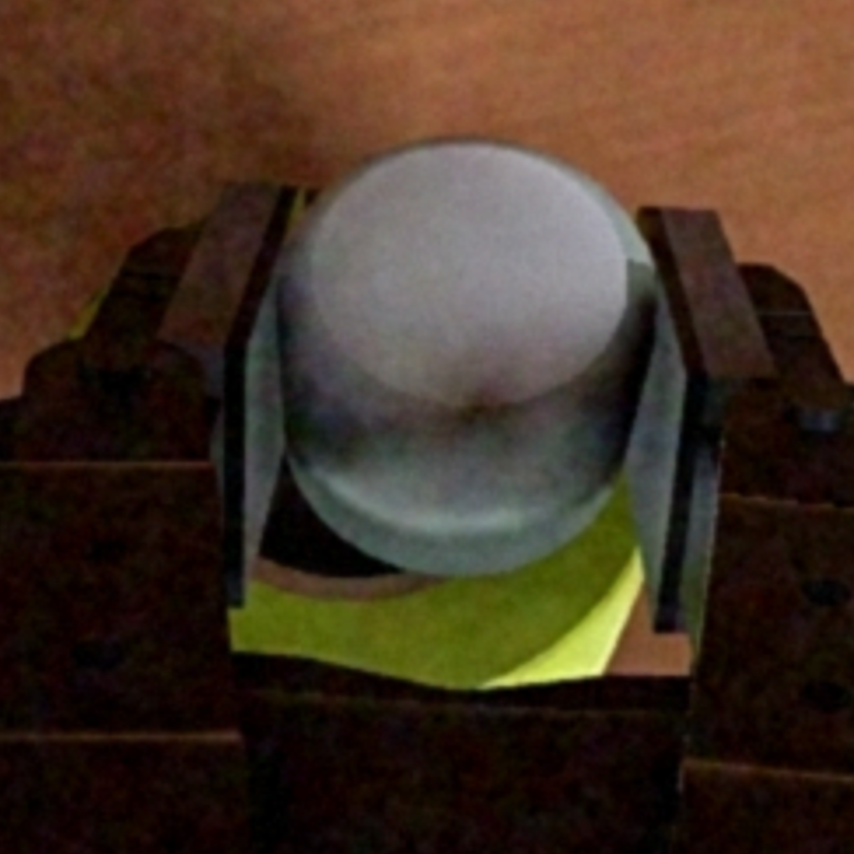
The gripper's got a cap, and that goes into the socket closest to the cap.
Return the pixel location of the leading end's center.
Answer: (455, 420)
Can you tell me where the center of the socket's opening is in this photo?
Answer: (350, 425)
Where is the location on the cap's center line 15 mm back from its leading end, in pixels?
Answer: (464, 330)
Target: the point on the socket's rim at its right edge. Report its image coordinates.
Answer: (523, 436)
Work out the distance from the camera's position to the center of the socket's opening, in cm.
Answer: 16.4 cm
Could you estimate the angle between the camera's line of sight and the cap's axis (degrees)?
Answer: 30.0
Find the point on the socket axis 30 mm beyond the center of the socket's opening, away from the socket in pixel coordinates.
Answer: (354, 226)
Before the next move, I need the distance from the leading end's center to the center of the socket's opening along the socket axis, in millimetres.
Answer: 3.7
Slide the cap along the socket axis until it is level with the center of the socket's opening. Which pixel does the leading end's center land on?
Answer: (453, 441)
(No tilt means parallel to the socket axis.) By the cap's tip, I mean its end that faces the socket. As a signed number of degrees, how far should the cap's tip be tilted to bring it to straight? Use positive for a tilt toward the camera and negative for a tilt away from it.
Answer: +1.7°
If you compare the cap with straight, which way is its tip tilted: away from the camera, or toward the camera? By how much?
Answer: Away from the camera, 1.7 degrees
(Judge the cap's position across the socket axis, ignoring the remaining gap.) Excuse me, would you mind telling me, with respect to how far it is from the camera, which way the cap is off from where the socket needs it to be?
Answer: Too near the camera
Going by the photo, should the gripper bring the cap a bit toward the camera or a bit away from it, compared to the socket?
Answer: A bit away from the camera, 1.0 mm.
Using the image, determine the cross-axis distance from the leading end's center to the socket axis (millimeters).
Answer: 9.5
